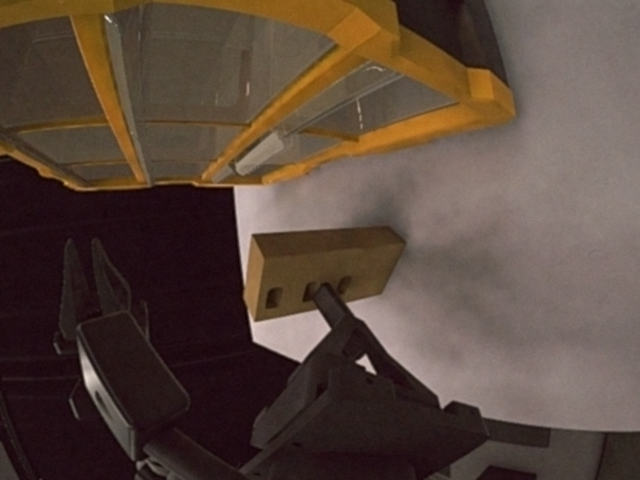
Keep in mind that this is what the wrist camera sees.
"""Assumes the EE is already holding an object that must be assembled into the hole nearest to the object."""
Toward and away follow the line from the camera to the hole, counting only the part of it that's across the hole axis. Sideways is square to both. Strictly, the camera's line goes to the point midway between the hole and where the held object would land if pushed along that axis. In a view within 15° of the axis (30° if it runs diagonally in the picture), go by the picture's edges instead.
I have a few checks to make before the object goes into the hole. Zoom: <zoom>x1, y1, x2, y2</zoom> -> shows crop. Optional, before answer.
<zoom>290, 270, 400, 380</zoom>
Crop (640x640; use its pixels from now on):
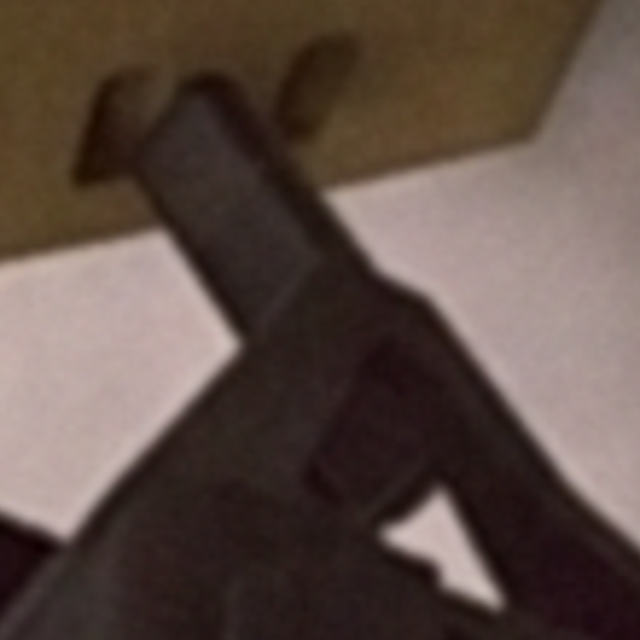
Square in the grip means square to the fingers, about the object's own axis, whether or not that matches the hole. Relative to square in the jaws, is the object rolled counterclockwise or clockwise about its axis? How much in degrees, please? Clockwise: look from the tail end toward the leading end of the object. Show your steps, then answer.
Across its leading end, its midline runs from (134, 170) to (220, 66)
Square in the fingers, that would run from (143, 171) to (212, 64)
So it's rolled about 9° clockwise
=> 9° clockwise
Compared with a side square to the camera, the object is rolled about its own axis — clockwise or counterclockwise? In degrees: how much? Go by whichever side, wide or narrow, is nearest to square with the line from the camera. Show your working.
Across its leading end, its midline runs from (134, 170) to (220, 66)
Square to the camera, that would run from (117, 160) to (237, 78)
So it's rolled about 27° counterclockwise
=> 27° counterclockwise
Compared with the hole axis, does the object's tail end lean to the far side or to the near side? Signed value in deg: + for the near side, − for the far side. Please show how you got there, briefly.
If it were straight, the object would be seen about 55° from end-on
It's seen about 55° from end-on
Its tail end leans 55 - 55 = 0°
=> 0
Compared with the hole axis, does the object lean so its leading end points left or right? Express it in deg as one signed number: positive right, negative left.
0
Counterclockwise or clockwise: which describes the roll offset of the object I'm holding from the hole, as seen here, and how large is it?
Clockwise, 26°.
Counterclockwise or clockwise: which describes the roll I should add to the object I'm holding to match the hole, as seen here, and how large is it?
Counterclockwise, 26°.
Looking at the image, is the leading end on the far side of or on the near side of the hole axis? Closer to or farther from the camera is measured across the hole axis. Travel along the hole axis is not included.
far side
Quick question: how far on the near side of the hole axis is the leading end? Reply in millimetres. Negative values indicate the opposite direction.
-4.6
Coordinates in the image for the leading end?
(177, 119)
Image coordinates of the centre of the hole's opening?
(121, 128)
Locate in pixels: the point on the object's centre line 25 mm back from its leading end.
(277, 262)
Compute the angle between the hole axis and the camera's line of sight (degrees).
54
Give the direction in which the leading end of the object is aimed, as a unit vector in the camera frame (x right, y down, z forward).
[-0.46, -0.57, 0.68]
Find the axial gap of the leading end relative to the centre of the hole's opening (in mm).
0.2
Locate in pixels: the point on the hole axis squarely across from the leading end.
(122, 129)
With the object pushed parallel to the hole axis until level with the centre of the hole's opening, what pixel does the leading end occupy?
(176, 118)
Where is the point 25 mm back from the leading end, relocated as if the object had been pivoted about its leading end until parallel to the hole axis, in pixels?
(275, 263)
